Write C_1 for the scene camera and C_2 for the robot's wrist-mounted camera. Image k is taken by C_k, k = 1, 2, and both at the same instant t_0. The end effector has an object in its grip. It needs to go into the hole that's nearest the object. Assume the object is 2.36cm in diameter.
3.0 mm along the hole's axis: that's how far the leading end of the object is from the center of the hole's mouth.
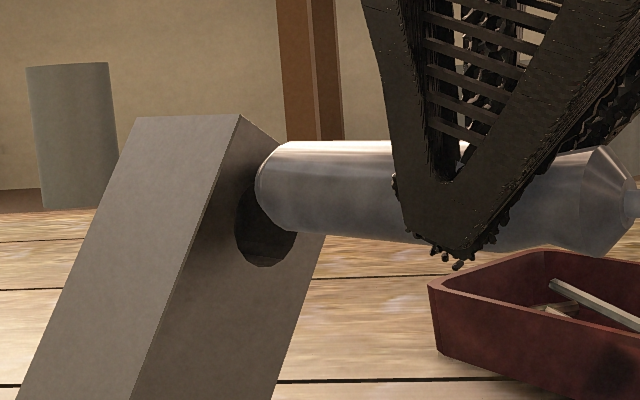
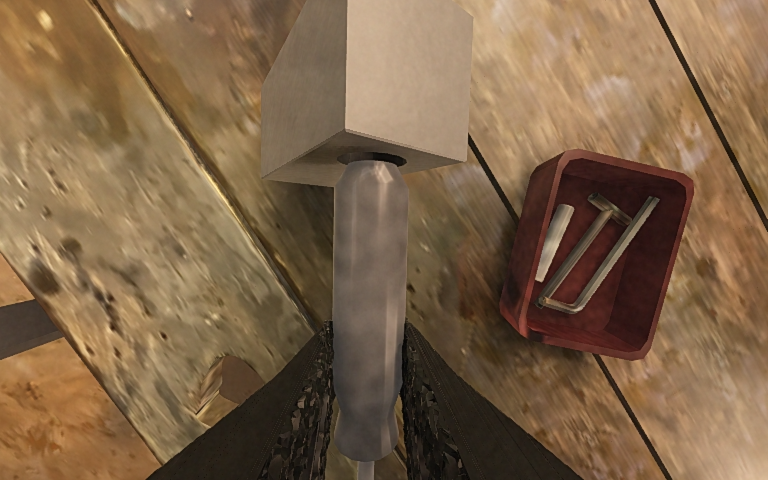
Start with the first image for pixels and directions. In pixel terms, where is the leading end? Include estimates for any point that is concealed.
(273, 185)

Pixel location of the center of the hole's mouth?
(267, 222)

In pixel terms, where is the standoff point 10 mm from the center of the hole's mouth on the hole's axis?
(293, 225)

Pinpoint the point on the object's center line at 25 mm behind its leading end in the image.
(343, 188)

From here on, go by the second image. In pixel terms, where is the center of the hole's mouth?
(372, 161)

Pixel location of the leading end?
(372, 163)

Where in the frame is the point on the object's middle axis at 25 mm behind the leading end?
(370, 241)

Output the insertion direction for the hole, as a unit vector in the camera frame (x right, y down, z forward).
[0.03, -1.00, -0.06]

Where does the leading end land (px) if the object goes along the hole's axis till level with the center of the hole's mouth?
(372, 153)

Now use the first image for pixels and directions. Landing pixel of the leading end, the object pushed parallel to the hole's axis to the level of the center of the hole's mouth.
(265, 184)

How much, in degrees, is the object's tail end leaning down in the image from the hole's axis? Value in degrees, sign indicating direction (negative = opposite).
-0.4

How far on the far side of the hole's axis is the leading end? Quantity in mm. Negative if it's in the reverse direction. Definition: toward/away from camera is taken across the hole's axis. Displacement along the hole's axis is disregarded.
-2
